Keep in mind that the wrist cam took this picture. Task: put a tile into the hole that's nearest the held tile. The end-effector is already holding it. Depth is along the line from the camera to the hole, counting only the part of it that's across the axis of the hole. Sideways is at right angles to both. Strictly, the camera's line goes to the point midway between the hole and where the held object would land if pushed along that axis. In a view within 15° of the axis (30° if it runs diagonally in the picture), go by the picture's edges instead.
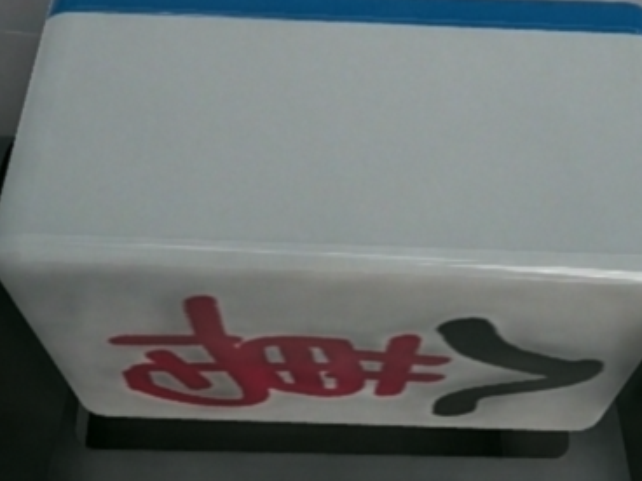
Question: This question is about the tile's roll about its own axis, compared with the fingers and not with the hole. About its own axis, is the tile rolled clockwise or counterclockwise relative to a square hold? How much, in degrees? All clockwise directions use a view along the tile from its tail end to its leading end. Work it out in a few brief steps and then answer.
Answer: Across its leading end, its midline runs from [107, 297] to [583, 313]
Square in the fingers, that would run from [106, 301] to [583, 309]
So it's rolled about 1° clockwise
So: clockwise, 1°
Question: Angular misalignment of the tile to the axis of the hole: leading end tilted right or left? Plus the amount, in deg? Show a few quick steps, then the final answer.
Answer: Leading end at [346, 305]
30 mm back along its center line: [350, 132]
If it were straight, that would be at [429, 130]
The difference has a component of 69.9 px left
At about 15.15 px/mm, that's 69.9 / 15.15 = 4.6 mm
Its tail end leans asin(4.6 / 30) = 9° that way, so its leading end points right
So: right, 9°
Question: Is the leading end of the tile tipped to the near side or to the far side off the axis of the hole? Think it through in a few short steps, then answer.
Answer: Leading end at [346, 305]
30 mm back along its center line: [350, 132]
If it were straight, that would be at [429, 130]
The difference has a component of 31.6 px to the near side
At about 12.56 px/mm, that's 31.6 / 12.56 = 2.5 mm
Its tail end leans asin(2.5 / 30) = 5° that way, so its leading end points to the far side
So: far side
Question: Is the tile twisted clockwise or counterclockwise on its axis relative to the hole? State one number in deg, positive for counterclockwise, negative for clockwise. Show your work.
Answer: Across its leading end, its midline runs from [107, 297] to [583, 313]
Matched to the hole, that would run from [105, 309] to [582, 300]
So it's rolled about 3° clockwise
So: -3
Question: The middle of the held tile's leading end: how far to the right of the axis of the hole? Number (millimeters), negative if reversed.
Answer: +0.2
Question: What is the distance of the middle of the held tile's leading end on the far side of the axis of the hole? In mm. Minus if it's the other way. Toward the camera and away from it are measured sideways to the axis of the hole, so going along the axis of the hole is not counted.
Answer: -0.2
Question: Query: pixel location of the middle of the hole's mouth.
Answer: [333, 328]
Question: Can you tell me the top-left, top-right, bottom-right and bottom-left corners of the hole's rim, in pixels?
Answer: [105, 204], [541, 232], [571, 459], [72, 448]
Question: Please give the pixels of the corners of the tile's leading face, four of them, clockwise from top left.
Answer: [127, 189], [573, 205], [594, 436], [85, 420]
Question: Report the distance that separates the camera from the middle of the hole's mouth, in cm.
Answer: 10.2 cm
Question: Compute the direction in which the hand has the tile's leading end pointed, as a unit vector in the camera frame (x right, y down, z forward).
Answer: [-0.04, 0.57, 0.82]
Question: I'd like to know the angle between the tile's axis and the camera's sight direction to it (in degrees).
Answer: 22°
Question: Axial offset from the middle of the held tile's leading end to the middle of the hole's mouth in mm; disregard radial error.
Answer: 6.4 mm
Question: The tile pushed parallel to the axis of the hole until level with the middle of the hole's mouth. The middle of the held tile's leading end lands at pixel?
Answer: [334, 331]
